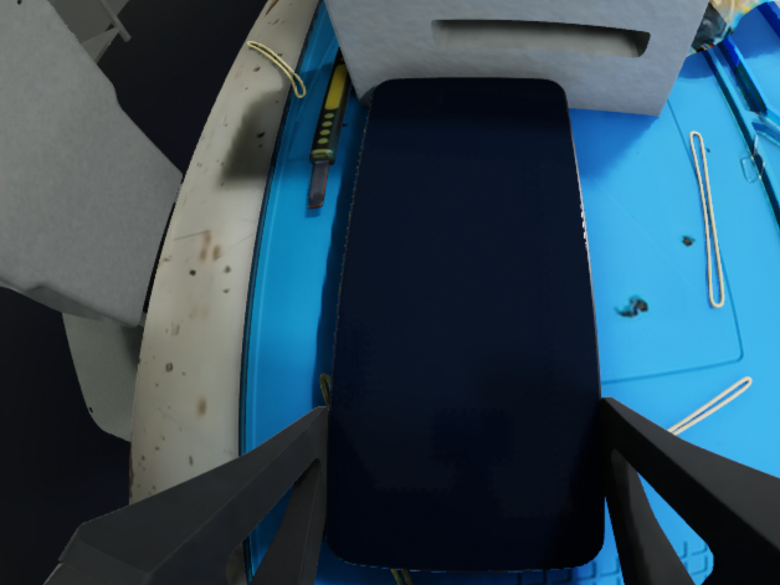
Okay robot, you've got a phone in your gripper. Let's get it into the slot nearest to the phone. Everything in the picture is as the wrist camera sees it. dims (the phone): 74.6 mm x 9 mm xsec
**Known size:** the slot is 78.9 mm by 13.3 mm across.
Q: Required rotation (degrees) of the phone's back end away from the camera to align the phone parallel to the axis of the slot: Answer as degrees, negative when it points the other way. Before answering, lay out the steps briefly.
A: Leading end at [468, 83]
50 mm back along its center line: [467, 189]
If it were straight, that would be at [459, 190]
The difference has a component of 1.0 px closer to the camera
At about 1.6 px/mm, that's 1.0 / 1.6 = 0.6 mm
Its back end leans asin(0.6 / 50) = 1° that way, so its leading end points farther from the camera
So: +1

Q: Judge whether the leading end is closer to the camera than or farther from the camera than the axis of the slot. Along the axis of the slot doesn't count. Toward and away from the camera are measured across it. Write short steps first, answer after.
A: Leading end at [468, 83], slot at [542, 36]
Gap along the axis ≈ 2.6 mm
Pushed straight in, it lands at [469, 78]
Its miss has a component of 44.9 px farther from the camera
Scale that way ≈ 1.95 px/mm
Offset = 44.9 / 1.95 = 23.0 mm
So: farther

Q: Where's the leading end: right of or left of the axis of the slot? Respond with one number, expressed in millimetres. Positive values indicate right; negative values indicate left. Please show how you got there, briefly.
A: Leading end at [468, 83], slot at [542, 36]
Gap along the axis ≈ 2.6 mm
Pushed straight in, it lands at [469, 78]
Its miss has a component of 72.0 px left
Scale that way ≈ 2.66 px/mm
Offset = 72.0 / 2.66 = 27.1 mm
So: -27.1

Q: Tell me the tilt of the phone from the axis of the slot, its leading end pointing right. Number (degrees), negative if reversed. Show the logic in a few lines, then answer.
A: Leading end at [468, 83]
50 mm back along its center line: [467, 189]
If it were straight, that would be at [459, 190]
The difference has a component of 8.2 px right
At about 3.04 px/mm, that's 8.2 / 3.04 = 2.7 mm
Its back end leans asin(2.7 / 50) = 3° that way, so its leading end points left
So: -3

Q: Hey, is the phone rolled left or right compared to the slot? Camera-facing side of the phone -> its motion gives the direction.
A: right

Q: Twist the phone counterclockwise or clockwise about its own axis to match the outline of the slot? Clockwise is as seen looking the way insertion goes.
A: counterclockwise

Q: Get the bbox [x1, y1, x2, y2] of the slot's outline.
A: [431, 19, 649, 56]

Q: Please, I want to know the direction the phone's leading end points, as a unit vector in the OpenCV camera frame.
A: [0.00, -0.91, 0.42]

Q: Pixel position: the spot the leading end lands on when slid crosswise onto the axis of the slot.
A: [542, 40]

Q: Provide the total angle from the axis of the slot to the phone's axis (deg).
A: 3
